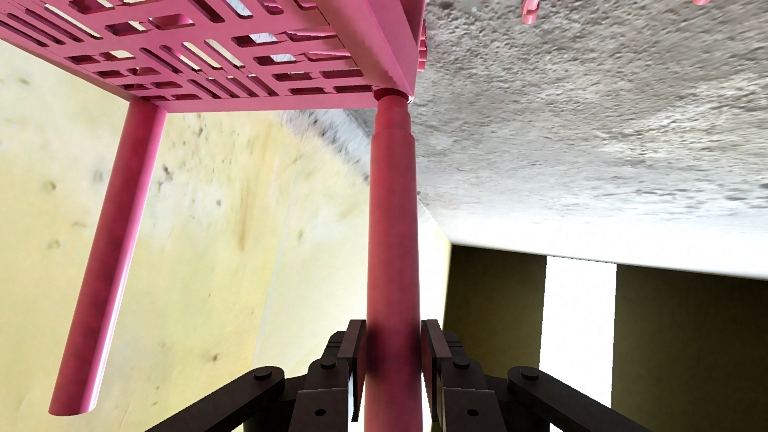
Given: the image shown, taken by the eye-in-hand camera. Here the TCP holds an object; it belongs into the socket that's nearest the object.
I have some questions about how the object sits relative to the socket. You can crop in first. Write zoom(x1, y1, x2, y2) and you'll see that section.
zoom(320, 70, 490, 240)
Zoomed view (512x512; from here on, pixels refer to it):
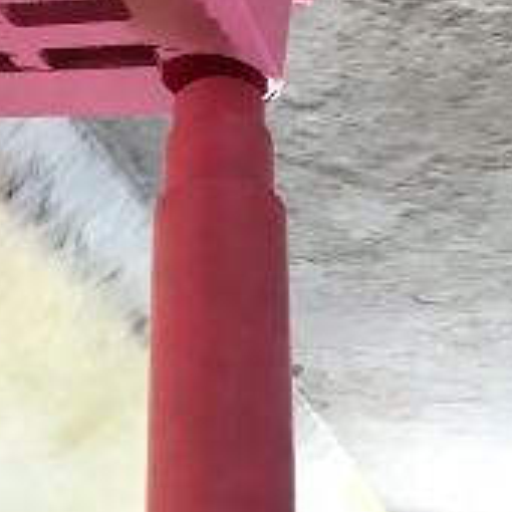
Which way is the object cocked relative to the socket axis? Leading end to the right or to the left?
left
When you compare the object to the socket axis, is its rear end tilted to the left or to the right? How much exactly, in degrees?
right, 7 degrees
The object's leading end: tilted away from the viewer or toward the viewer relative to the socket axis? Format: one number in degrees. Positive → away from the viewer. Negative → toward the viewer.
14
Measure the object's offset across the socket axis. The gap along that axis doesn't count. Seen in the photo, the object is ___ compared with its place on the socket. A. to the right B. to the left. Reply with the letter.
A
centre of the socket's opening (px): (214, 80)
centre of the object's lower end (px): (219, 108)
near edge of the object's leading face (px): (222, 76)
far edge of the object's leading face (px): (216, 138)
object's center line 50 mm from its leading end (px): (220, 340)
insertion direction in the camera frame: [0.14, -0.98, 0.15]
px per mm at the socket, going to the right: 5.2
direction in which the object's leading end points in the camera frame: [0.01, -0.93, 0.37]
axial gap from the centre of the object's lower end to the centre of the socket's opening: 5.5 mm
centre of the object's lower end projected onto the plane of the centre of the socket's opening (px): (223, 82)
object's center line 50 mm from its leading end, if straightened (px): (182, 360)
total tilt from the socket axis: 15 degrees
